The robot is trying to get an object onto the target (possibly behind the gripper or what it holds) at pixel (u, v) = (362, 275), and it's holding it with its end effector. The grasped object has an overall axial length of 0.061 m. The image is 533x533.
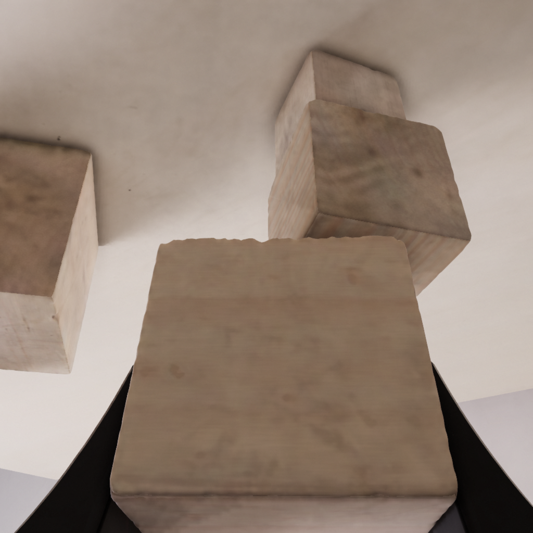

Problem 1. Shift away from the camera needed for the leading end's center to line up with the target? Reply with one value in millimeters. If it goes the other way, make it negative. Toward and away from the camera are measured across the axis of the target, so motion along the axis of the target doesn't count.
9.8
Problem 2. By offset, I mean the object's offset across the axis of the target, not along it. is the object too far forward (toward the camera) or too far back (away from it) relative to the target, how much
too far forward, 9.8 mm
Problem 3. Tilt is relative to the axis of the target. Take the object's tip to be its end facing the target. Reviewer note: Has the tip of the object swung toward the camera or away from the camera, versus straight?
The tip has swung 6° away from the camera.
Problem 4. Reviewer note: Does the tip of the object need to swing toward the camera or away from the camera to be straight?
The tip needs to swing 6° toward the camera.
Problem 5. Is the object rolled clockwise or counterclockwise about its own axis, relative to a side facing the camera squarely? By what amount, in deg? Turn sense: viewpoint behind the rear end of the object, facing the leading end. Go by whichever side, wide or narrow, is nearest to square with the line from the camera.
Counterclockwise, 1°
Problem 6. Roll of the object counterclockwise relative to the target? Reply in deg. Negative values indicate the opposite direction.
18
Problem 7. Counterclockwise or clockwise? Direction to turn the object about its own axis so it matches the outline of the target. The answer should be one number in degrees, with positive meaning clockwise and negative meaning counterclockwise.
18
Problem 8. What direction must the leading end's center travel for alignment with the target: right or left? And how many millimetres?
Right, 25.2 mm
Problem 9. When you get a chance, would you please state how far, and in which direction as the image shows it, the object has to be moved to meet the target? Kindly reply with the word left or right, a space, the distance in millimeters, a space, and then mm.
right 25.2 mm
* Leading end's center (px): (281, 307)
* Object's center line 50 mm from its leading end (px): (282, 486)
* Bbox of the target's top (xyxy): [267, 213, 475, 320]
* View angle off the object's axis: 54°
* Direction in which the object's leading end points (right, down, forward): [0.01, -0.76, 0.64]
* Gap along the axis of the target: 15.3 mm
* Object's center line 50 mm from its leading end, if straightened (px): (285, 492)
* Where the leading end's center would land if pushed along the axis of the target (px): (280, 264)
